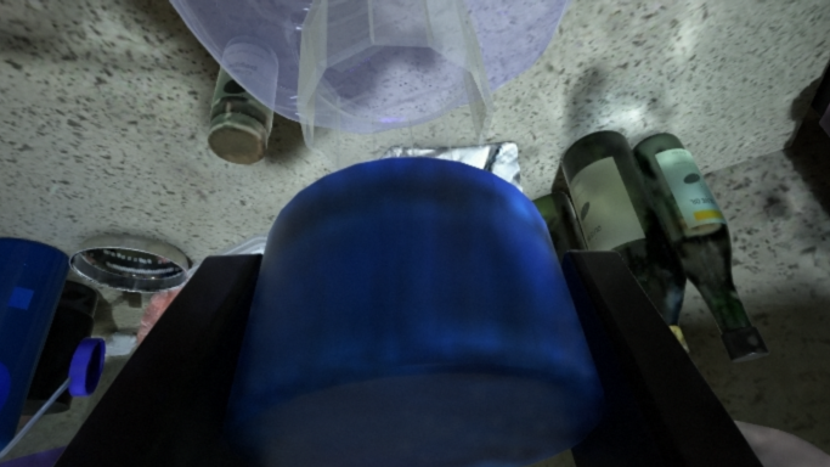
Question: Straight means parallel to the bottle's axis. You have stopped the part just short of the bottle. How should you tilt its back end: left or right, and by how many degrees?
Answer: Right, 2°
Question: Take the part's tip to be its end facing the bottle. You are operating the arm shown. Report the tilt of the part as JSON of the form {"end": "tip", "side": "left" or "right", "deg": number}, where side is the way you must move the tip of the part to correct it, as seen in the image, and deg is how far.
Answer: {"end": "tip", "side": "left", "deg": 2}
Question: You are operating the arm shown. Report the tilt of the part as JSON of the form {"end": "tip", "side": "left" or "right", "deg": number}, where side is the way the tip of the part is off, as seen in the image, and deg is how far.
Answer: {"end": "tip", "side": "right", "deg": 2}
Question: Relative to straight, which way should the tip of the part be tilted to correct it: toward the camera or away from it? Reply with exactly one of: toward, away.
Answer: toward
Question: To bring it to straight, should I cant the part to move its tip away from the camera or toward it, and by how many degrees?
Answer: Tip toward the camera, 10°
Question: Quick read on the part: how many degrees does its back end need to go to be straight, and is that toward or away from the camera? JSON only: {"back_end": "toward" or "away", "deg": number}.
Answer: {"back_end": "away", "deg": 10}
